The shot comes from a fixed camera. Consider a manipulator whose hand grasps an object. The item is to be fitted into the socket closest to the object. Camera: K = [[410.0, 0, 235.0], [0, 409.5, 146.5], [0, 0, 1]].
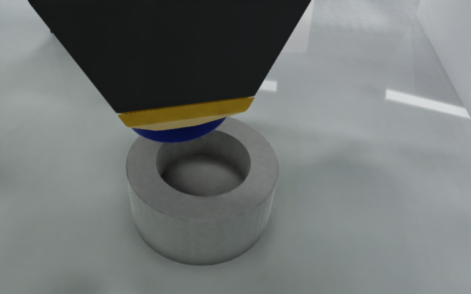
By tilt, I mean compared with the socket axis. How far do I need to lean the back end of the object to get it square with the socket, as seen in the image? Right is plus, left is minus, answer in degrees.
8°
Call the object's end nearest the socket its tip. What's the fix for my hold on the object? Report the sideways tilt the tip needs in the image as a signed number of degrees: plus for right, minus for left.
-8°
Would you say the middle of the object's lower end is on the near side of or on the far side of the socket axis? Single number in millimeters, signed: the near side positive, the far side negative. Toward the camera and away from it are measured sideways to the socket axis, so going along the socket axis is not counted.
2
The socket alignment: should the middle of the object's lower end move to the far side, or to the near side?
Far side
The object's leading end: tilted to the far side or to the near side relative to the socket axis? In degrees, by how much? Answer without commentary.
3 degrees to the far side
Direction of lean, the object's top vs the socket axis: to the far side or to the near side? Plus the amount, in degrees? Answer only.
3 degrees to the near side
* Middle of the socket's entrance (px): [203, 159]
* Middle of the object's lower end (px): [179, 106]
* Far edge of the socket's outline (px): [203, 128]
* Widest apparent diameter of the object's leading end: 107 px
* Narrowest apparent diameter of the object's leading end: 69 px
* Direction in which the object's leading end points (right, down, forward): [0.06, 0.68, 0.73]
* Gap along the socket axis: 33 mm
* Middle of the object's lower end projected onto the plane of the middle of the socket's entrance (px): [180, 163]
